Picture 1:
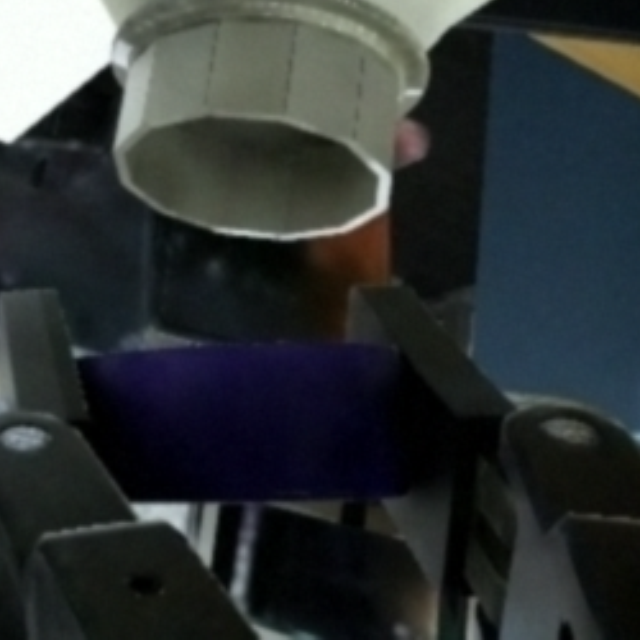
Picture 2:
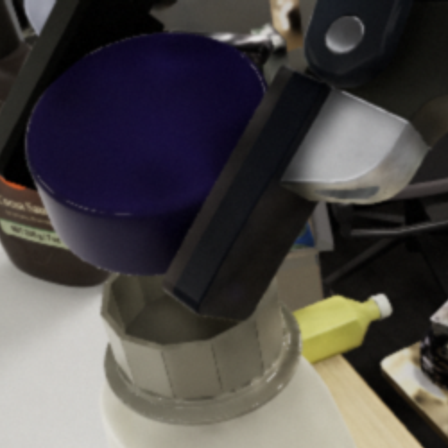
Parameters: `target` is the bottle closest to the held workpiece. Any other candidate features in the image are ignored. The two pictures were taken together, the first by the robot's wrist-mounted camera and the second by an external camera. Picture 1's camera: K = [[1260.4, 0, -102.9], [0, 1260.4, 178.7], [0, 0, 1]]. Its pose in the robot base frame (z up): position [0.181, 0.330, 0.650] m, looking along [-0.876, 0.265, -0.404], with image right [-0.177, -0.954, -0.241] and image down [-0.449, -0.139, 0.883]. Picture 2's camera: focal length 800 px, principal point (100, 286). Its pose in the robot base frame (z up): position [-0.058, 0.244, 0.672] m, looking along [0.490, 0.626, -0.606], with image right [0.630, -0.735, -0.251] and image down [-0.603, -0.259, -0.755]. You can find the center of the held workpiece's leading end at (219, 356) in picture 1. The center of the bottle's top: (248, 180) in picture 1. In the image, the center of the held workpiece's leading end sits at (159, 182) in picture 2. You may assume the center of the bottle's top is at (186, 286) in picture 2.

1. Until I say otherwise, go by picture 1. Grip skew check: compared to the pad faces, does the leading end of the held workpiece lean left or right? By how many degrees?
0°
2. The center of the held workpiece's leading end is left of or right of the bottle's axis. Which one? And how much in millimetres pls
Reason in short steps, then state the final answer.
Leading end at (219, 356), bottle at (248, 180)
Gap along the axis ≈ 24.4 mm
Pushed straight on, it lands at (245, 179)
Its miss has a component of 3.5 px left
Scale that way ≈ 8.0 px/mm
Offset = 3.5 / 8.0 = 0.4 mm
Answer: Left, 0.4 mm
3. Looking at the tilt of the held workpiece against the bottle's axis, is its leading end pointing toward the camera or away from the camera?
Toward
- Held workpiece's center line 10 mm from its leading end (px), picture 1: (225, 440)
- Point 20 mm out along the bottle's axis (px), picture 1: (228, 323)
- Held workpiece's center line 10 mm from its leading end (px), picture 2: (149, 144)
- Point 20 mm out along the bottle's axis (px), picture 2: (166, 203)
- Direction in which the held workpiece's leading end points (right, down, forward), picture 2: [0.24, 0.52, 0.82]
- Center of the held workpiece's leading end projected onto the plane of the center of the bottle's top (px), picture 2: (185, 285)
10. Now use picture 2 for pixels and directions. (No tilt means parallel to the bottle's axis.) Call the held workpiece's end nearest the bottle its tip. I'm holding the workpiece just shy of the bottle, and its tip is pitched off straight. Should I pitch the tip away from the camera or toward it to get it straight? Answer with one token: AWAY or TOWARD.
TOWARD
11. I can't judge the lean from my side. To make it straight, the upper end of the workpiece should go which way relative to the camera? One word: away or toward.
away
